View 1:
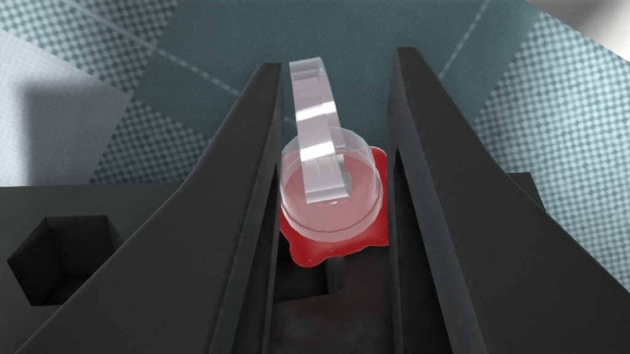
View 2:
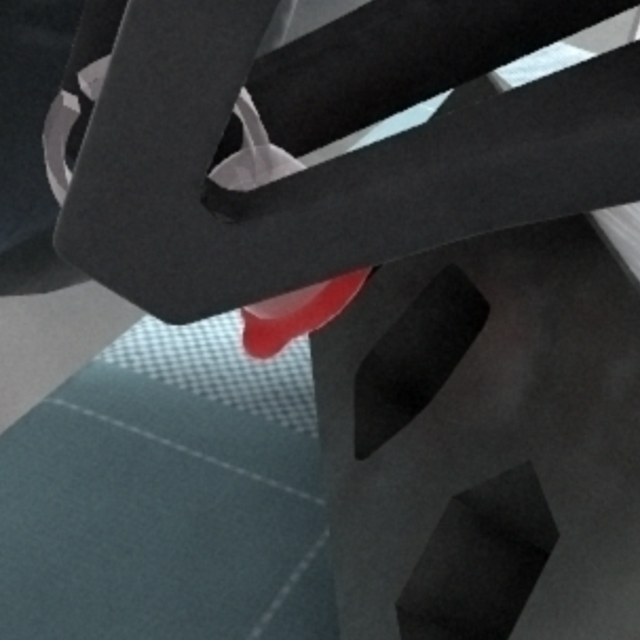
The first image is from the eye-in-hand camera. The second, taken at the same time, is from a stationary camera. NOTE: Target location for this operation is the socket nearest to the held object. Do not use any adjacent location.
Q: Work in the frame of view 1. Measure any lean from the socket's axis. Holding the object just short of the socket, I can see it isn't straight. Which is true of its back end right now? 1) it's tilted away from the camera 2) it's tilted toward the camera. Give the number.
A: 2

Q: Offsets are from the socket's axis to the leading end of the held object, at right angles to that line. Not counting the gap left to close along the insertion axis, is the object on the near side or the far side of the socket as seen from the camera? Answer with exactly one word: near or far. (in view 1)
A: far

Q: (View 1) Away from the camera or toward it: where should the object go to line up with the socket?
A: Toward it

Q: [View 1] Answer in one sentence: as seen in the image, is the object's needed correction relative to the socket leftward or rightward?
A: Its needed correction is leftward.

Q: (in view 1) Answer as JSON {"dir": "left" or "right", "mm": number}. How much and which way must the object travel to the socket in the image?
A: {"dir": "left", "mm": 8}

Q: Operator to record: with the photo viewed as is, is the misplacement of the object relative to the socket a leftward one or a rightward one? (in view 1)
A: Rightward

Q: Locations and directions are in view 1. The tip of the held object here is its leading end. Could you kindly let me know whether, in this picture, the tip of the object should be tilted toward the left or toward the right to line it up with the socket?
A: The tip should be tilted toward the left.

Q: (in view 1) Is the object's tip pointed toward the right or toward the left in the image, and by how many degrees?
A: Toward the right, 12°

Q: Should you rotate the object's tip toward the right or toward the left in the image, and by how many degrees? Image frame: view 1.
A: Toward the left, 12°
